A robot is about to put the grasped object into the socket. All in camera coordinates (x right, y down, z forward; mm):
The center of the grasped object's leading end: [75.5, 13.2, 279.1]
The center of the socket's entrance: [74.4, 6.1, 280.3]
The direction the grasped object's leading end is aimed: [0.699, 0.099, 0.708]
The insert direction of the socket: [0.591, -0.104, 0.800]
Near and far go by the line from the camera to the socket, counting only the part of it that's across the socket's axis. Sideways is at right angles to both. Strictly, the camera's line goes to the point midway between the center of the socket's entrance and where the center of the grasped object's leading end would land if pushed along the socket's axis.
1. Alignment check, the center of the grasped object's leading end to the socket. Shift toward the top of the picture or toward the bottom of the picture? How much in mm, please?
7.2 mm up
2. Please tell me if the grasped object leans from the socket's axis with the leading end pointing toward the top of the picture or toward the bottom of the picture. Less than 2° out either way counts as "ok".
Down
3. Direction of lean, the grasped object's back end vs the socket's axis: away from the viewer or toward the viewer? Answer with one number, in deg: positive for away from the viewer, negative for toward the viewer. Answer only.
+3.9
